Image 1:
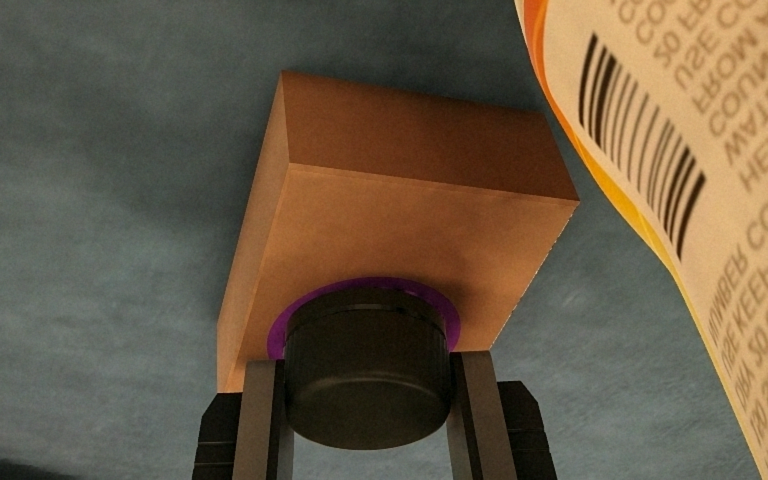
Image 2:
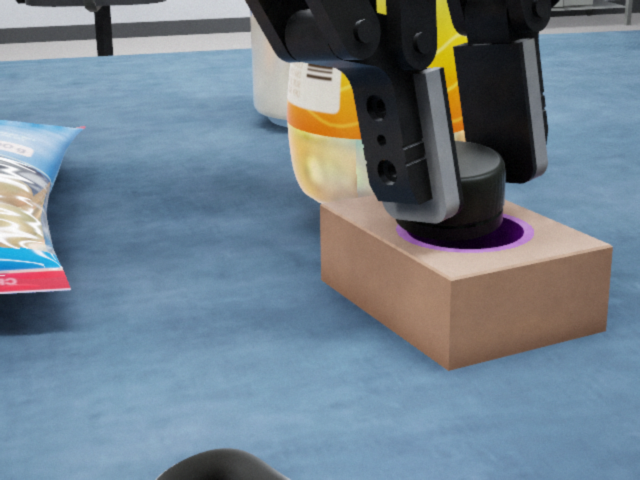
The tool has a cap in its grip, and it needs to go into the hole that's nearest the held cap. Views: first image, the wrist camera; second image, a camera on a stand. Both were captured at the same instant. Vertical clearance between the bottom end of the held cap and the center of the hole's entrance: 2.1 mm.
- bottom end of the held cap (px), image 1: [365, 331]
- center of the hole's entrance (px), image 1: [364, 340]
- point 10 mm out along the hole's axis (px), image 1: [371, 385]
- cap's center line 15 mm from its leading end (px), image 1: [366, 406]
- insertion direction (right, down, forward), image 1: [-0.13, -0.72, 0.68]
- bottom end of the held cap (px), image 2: [448, 217]
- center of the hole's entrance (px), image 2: [464, 229]
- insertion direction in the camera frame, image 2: [0.02, 0.94, 0.33]
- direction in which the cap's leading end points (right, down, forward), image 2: [0.04, 0.89, 0.45]
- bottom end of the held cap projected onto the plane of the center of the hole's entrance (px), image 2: [448, 224]
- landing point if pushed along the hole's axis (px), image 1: [364, 322]
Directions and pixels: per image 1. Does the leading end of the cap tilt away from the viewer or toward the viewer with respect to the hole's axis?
toward
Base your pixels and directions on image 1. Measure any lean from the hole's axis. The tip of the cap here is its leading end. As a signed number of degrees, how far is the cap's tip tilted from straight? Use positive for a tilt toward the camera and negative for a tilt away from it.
+4°
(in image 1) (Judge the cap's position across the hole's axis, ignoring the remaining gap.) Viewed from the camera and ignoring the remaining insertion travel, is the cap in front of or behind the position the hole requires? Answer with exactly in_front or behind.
in_front
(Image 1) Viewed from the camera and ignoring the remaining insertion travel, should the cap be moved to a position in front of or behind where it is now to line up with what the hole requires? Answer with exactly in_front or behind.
behind
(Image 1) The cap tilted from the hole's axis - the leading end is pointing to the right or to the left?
right
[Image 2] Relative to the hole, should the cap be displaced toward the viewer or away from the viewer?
Toward the viewer
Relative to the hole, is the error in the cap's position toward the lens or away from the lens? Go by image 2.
Away from the lens
